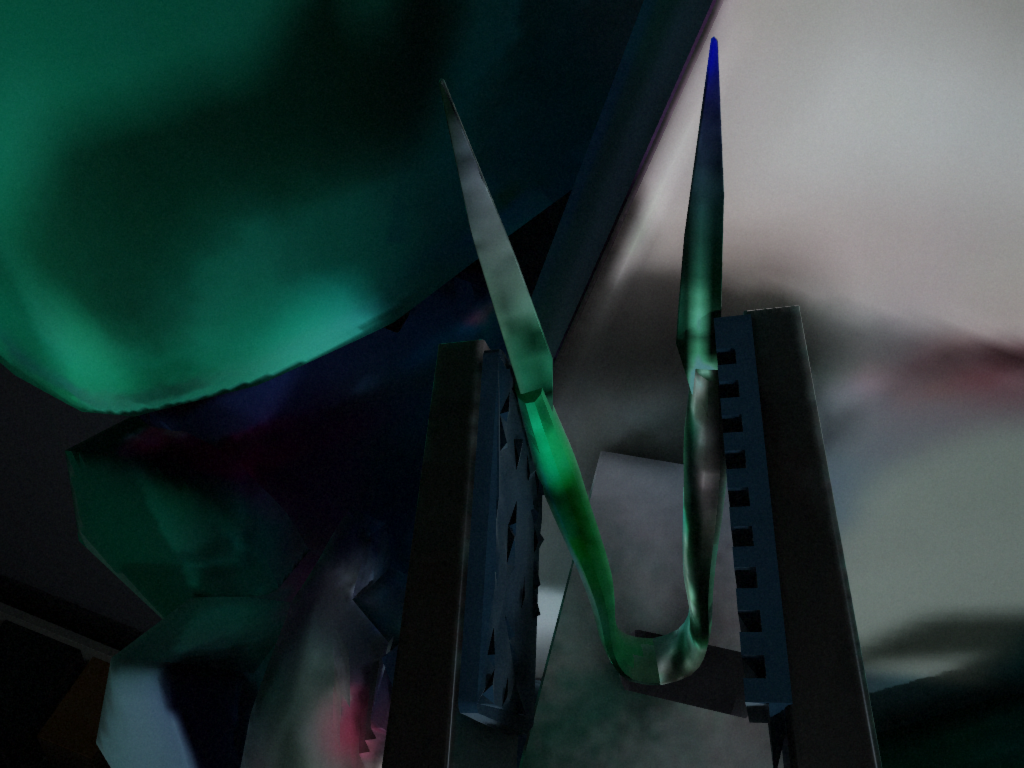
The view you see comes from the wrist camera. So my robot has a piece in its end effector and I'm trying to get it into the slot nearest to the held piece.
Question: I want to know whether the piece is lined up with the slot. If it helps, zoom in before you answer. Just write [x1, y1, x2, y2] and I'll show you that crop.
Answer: [440, 328, 880, 768]
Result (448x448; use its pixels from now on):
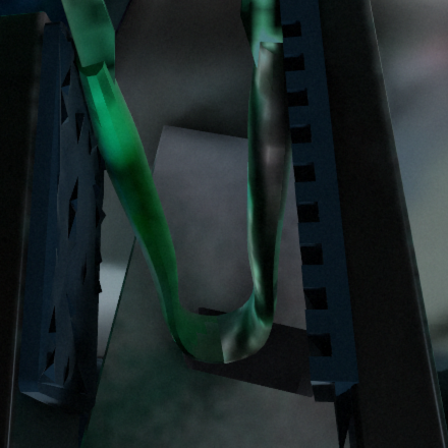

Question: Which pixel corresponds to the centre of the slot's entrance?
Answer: (252, 349)

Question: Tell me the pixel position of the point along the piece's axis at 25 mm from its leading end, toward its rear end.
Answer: (212, 269)

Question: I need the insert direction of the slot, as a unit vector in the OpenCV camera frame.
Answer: [0.05, 0.73, 0.68]

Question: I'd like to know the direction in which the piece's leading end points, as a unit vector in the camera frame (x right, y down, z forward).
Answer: [0.19, 0.72, 0.67]

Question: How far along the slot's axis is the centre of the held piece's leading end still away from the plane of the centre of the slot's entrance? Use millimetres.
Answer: 1.9 mm

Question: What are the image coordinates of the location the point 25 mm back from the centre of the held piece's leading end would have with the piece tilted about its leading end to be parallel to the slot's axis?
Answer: (234, 267)

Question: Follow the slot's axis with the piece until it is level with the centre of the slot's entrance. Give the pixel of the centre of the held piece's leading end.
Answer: (221, 347)

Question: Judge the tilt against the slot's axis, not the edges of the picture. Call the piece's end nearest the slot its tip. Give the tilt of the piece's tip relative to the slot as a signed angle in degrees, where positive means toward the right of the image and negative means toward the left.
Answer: +8°

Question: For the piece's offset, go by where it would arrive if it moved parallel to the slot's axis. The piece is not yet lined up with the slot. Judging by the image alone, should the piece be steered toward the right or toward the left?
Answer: Toward the right

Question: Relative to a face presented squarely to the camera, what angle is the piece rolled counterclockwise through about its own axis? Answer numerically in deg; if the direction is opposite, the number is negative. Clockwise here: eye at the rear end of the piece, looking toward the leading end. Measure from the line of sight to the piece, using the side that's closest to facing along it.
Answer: 2

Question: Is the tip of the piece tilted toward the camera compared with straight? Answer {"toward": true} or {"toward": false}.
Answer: {"toward": false}

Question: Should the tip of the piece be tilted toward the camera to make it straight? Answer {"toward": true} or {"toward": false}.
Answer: {"toward": true}

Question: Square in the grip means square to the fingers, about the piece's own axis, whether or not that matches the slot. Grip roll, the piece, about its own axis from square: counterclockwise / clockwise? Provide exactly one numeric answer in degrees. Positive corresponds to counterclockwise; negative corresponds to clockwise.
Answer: 9

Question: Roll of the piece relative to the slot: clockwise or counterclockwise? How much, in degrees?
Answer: 17° counterclockwise

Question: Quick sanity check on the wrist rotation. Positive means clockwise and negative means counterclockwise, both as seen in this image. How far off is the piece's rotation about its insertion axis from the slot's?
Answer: -17°

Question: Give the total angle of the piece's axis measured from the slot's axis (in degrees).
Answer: 8
